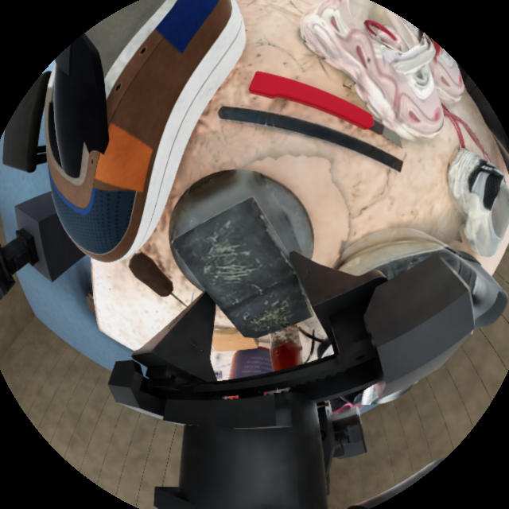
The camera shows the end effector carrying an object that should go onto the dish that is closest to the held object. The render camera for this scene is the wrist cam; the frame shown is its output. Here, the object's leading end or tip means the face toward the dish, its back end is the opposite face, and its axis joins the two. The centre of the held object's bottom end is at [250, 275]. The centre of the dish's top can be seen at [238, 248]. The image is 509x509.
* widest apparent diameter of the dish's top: 145 px
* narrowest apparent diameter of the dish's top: 132 px
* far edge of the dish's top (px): [229, 303]
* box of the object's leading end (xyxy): [175, 189, 316, 332]
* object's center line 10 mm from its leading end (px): [248, 282]
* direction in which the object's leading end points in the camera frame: [0.08, -0.41, 0.91]
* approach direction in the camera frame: [0.04, -0.46, 0.88]
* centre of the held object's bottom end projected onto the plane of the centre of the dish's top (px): [252, 256]
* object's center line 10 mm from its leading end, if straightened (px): [249, 283]
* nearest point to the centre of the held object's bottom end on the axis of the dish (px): [233, 266]
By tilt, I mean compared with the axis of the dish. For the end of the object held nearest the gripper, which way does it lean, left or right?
left
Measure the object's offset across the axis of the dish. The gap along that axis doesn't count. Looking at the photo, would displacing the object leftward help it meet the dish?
Yes
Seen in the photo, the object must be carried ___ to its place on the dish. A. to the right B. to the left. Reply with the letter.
B
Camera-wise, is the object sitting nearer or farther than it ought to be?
farther
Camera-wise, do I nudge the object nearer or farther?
nearer
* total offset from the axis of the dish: 14.7 mm
